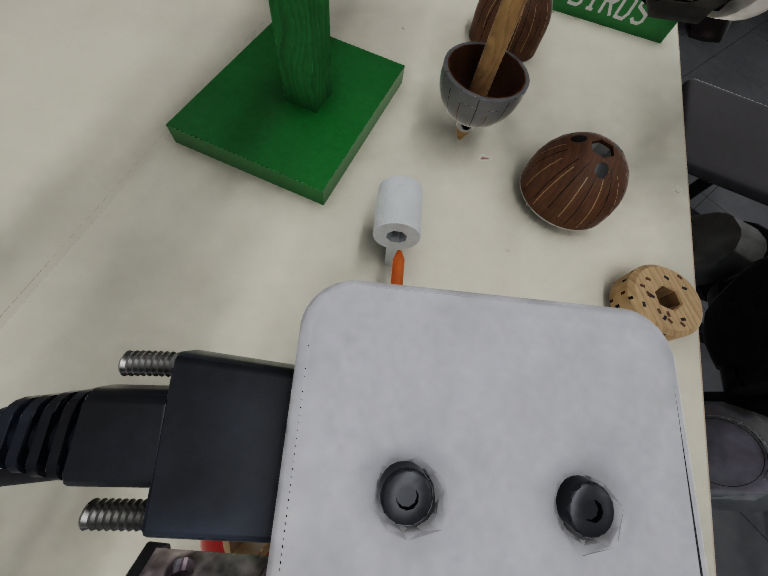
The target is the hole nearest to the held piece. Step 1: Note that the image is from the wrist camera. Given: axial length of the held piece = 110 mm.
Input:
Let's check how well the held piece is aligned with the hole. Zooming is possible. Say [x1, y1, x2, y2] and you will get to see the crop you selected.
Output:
[370, 190, 470, 290]
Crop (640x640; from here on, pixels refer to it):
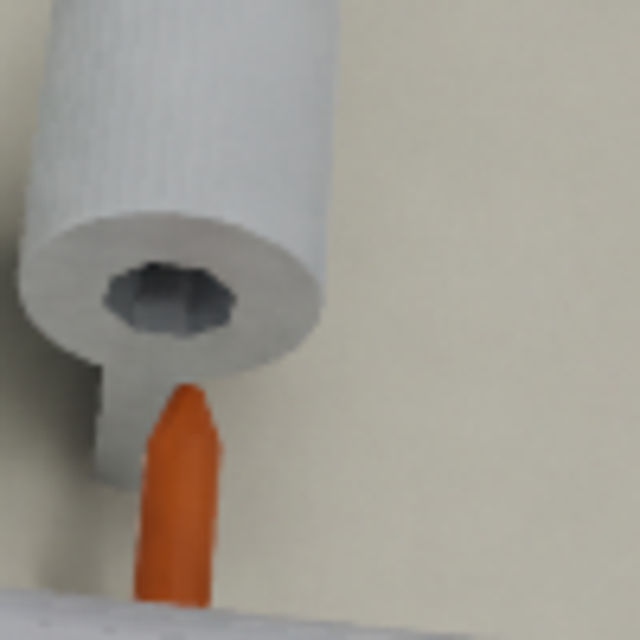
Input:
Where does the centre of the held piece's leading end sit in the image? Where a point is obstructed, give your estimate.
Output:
(187, 390)
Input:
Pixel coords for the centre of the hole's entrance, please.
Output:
(169, 300)
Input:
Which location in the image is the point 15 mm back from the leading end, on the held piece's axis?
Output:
(175, 542)
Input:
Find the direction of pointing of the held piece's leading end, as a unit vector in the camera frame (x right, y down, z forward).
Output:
[0.09, -0.91, 0.40]
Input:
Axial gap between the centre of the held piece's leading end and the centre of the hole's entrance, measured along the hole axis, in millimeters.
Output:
8 mm
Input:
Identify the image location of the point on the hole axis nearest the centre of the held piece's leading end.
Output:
(162, 378)
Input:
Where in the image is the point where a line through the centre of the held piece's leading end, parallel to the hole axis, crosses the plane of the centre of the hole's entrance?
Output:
(194, 313)
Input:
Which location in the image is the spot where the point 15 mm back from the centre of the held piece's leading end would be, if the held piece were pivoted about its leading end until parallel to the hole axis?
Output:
(174, 542)
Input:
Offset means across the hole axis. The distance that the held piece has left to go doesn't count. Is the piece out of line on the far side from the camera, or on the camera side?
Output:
On the far side from the camera, 2 mm.
